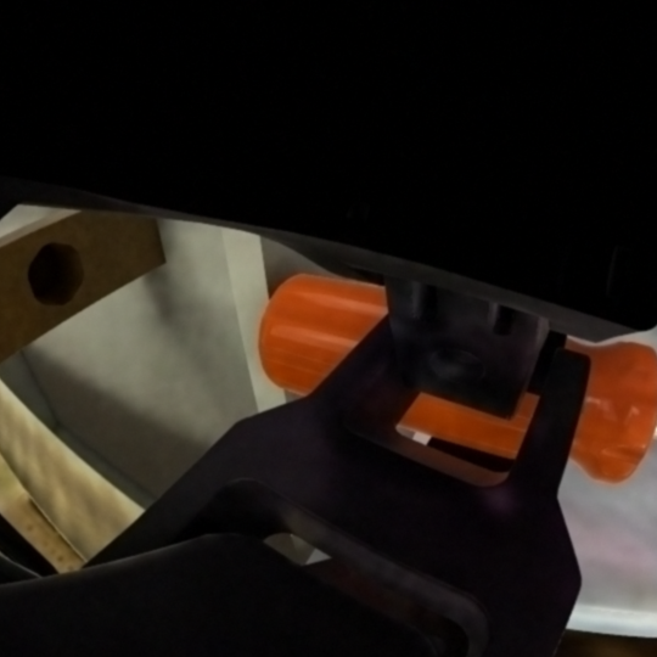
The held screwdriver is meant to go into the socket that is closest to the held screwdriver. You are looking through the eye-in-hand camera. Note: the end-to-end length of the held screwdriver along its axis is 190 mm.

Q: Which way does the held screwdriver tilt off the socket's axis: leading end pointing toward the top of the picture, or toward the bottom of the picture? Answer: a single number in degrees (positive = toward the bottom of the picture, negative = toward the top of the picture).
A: -1
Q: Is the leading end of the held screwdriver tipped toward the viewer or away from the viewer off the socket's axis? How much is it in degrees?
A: Away, 1°
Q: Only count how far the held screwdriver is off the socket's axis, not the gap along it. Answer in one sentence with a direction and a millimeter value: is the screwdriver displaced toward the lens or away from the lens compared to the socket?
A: It is displaced 1.6 mm toward the lens.
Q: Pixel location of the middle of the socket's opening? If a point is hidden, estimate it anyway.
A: [56, 274]
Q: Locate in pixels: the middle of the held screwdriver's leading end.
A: [286, 328]
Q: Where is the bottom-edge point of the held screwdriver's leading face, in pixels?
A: [274, 378]
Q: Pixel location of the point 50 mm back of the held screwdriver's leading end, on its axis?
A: [484, 378]
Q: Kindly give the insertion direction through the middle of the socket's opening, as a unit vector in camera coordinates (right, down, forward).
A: [-0.88, -0.20, 0.43]
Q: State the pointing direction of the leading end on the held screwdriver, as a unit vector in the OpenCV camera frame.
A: [-0.87, -0.22, 0.45]
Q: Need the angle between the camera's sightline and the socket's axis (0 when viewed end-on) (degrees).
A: 24°
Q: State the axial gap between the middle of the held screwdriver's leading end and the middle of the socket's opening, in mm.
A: 144.0 mm
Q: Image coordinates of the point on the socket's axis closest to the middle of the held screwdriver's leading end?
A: [289, 328]
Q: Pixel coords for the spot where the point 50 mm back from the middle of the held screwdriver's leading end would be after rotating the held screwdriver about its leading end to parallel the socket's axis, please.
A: [485, 374]
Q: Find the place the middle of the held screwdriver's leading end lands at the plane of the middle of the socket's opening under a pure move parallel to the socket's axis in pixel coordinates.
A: [54, 273]
